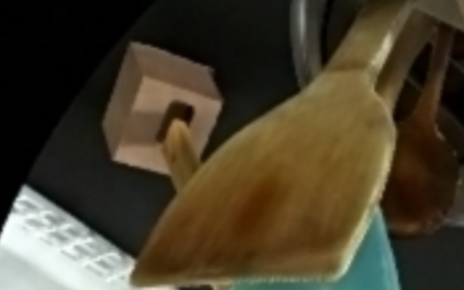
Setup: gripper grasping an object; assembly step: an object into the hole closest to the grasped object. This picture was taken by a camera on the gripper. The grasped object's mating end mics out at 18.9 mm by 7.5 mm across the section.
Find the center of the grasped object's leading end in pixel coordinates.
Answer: (172, 135)
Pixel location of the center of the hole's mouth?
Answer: (175, 124)
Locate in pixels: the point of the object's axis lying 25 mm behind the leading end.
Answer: (183, 164)
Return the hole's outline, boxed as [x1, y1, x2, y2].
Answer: [156, 101, 194, 147]
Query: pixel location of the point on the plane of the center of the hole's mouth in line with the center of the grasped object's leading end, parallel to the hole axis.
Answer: (170, 131)
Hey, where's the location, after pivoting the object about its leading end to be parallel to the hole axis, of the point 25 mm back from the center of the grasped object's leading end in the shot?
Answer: (183, 163)
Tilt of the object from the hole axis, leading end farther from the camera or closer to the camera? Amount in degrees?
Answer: closer, 1°
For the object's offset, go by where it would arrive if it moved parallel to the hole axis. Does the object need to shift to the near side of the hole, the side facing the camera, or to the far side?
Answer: near
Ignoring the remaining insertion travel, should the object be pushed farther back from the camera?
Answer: No.
